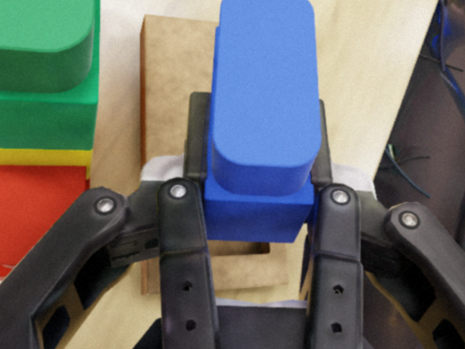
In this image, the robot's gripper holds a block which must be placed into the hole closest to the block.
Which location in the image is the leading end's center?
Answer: x=251, y=160
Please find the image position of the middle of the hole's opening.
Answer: x=228, y=178
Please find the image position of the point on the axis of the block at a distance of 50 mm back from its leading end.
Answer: x=264, y=84
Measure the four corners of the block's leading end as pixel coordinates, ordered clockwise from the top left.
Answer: x=214, y=88, x=291, y=92, x=294, y=243, x=204, y=239
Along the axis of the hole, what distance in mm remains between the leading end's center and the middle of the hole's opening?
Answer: 29.8 mm
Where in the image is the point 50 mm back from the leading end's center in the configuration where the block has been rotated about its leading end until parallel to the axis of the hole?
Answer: x=307, y=115
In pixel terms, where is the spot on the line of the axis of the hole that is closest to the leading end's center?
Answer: x=250, y=160
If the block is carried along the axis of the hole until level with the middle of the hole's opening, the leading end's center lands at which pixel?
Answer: x=229, y=177
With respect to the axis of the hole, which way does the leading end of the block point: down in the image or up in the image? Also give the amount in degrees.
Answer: down, 10 degrees
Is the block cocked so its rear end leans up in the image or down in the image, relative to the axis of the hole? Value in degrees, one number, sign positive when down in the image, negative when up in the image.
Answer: -10
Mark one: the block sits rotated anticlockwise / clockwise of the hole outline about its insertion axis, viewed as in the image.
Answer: clockwise
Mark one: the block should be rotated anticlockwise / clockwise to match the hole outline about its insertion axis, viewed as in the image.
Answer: anticlockwise
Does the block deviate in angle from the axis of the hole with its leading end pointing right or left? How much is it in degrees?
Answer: right, 14 degrees
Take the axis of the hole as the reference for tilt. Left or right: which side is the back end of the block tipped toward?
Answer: Left
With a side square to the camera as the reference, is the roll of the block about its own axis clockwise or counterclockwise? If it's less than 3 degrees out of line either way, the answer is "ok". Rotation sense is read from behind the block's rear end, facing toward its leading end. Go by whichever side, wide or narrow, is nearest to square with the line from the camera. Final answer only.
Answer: counterclockwise
